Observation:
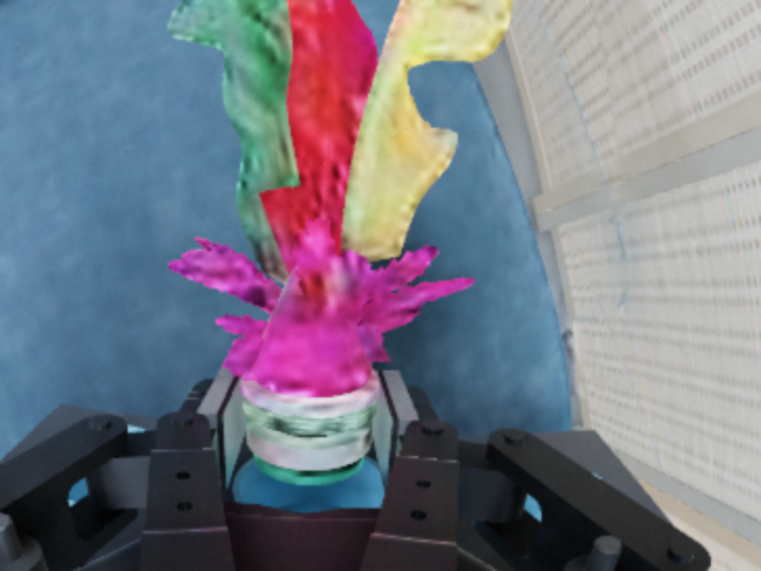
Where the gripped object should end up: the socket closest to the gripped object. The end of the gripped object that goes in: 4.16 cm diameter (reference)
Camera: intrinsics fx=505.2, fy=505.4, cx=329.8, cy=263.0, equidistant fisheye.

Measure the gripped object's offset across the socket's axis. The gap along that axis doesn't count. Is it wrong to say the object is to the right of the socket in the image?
Yes
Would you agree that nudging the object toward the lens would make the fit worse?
No
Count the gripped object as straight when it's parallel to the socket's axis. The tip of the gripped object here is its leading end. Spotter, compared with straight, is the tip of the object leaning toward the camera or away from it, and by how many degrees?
Toward the camera, 4.0°
